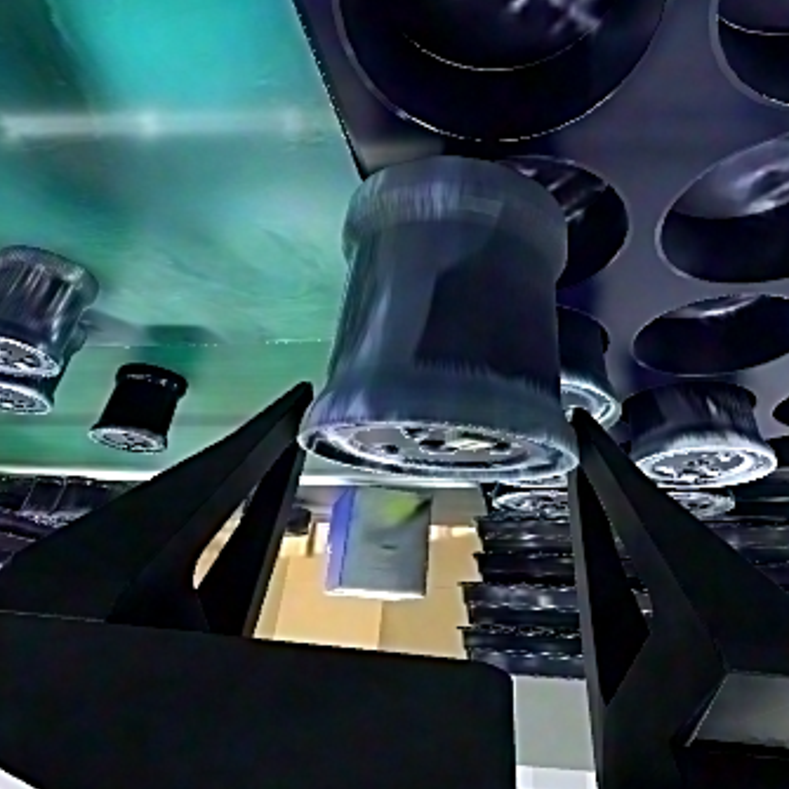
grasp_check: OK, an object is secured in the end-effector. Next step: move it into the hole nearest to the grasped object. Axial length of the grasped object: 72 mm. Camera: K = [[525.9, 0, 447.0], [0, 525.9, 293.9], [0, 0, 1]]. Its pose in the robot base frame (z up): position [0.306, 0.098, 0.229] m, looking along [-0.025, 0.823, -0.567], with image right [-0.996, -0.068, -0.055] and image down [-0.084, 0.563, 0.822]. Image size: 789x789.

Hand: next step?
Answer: Swing the object's tail end 6° toward the camera, pivoting on its leading end. Shift the object 21.4 mm right and 12.6 mm away from the camera. Then guide it straight in.
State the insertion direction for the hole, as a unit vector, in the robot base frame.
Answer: [0.00, 0.00, -1.00]
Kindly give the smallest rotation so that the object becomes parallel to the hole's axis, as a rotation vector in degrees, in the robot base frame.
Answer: [7, -1, 0]
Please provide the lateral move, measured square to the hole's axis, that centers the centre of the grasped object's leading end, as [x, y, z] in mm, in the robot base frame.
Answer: [-22.8, 9.9, 0.0]
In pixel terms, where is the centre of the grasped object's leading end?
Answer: (455, 230)
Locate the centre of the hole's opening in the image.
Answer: (518, 237)
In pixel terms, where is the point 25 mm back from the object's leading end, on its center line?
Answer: (449, 298)
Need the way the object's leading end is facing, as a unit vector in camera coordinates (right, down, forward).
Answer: [0.07, -0.88, 0.47]
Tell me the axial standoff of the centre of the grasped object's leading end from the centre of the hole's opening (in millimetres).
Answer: 8.3 mm
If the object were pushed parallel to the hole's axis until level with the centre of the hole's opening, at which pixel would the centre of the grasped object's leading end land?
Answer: (456, 211)
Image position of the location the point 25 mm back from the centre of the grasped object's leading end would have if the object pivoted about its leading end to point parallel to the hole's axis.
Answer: (451, 293)
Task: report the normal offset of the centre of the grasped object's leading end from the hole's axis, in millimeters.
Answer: 24.8 mm
